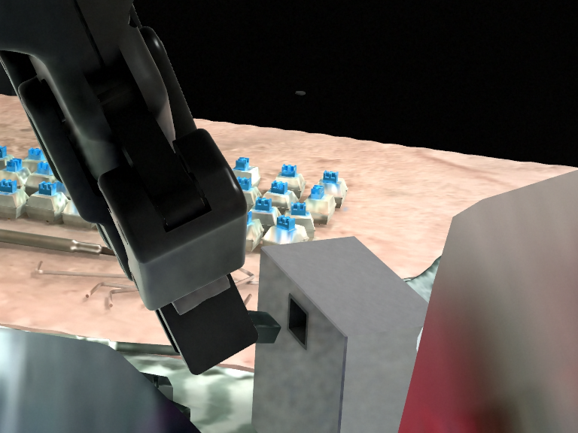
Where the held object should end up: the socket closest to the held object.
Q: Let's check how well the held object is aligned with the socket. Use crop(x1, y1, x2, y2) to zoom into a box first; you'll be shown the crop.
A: crop(230, 270, 350, 390)
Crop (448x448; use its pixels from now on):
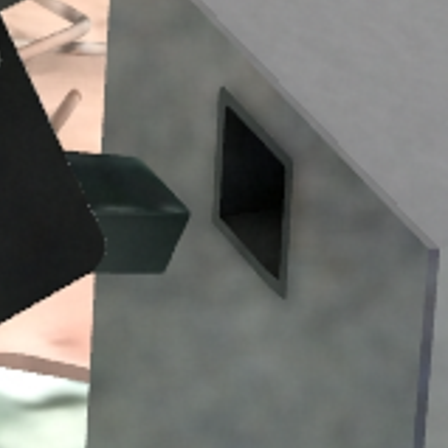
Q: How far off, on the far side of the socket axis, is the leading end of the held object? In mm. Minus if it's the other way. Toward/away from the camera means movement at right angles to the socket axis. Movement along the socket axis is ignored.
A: -3.2
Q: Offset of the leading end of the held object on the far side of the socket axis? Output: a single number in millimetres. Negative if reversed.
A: -3.2
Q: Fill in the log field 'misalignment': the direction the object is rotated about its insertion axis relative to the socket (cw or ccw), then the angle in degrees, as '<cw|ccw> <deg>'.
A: cw 15
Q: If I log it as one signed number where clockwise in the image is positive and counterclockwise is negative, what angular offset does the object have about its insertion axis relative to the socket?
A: 15°
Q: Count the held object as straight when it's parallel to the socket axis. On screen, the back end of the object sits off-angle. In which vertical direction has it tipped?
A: Up
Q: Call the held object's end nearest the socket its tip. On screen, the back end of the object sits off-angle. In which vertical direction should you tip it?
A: Down
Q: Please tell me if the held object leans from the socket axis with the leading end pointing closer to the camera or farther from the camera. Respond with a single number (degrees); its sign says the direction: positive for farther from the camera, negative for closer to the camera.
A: 8
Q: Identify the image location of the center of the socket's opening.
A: (252, 192)
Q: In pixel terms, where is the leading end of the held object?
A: (170, 225)
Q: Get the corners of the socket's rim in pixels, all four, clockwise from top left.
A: (225, 101), (287, 168), (279, 284), (218, 216)
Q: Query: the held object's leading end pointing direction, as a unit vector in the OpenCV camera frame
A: [0.87, 0.12, 0.47]
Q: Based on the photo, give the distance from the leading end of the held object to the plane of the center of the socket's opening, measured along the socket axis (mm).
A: 8.4
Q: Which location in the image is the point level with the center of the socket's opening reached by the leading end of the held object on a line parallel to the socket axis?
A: (270, 212)
